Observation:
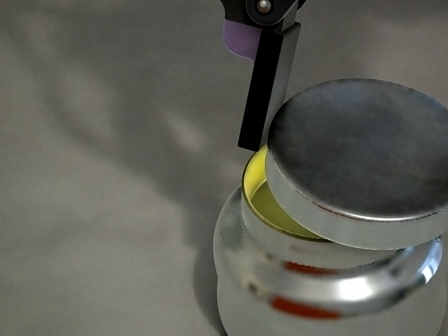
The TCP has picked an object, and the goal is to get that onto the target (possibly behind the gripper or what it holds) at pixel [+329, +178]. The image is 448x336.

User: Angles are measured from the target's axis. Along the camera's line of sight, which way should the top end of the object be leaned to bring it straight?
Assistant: Away from the camera
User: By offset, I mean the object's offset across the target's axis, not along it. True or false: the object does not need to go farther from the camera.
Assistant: False
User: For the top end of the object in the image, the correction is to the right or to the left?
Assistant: left
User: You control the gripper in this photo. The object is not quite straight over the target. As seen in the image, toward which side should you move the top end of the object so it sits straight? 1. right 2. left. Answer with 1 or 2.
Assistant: 2
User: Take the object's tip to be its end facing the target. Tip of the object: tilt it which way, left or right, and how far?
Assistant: 7° to the right
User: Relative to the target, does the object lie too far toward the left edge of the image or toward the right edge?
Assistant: It lies too far toward the right edge.
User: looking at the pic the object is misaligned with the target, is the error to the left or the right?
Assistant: to the right
